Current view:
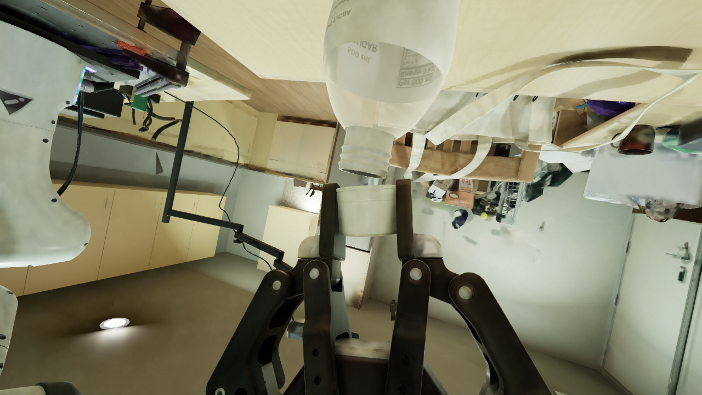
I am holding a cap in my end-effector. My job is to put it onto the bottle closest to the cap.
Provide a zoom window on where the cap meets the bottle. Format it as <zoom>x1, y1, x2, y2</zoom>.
<zoom>310, 140, 420, 250</zoom>
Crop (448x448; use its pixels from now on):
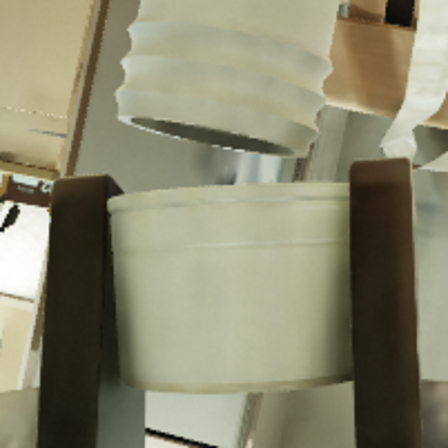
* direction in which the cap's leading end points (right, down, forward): [-0.05, -1.00, 0.03]
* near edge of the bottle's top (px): [212, 127]

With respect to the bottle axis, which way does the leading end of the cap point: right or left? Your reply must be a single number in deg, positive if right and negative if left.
-14.4

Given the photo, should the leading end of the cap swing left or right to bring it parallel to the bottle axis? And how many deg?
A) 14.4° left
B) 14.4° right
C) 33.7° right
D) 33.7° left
B
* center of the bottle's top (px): [212, 137]
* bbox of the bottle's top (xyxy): [117, 115, 308, 157]
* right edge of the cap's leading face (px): [363, 186]
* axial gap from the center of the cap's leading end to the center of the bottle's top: 7 mm
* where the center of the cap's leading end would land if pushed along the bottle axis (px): [245, 141]

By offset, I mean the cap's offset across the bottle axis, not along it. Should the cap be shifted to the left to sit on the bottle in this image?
Yes

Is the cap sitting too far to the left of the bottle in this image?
No

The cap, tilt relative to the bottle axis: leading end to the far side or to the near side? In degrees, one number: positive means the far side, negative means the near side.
1.3
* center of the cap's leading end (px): [234, 193]

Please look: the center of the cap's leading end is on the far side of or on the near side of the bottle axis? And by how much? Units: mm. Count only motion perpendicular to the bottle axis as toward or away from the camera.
Can't tell exactly from this view: probably between 8 mm to the near side and 6 mm to the far side. I'd look again from closer, or from another side.
